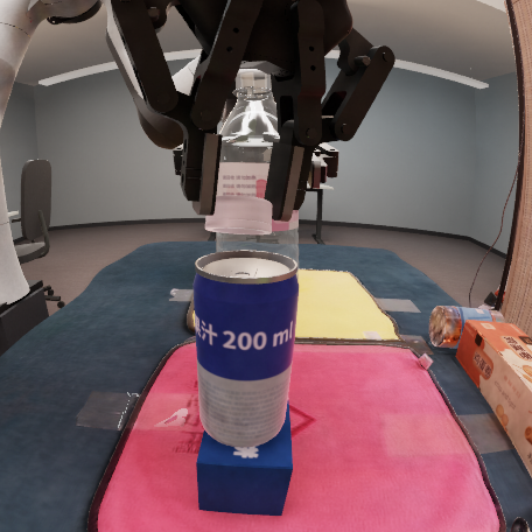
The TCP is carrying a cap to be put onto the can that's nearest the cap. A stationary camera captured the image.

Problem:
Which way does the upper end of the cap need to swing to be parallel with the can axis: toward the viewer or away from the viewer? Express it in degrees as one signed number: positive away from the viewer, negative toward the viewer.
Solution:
-15.9

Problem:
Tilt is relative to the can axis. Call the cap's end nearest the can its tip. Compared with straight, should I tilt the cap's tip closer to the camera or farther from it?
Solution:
Farther from the camera.

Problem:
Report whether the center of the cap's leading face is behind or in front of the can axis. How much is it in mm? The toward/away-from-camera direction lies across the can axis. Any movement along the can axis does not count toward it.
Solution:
1.0 mm behind
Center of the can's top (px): (246, 266)
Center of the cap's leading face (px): (238, 231)
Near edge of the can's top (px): (246, 280)
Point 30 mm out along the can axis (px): (246, 207)
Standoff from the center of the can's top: 17.9 mm
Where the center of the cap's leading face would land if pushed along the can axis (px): (238, 266)
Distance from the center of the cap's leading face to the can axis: 4.0 mm
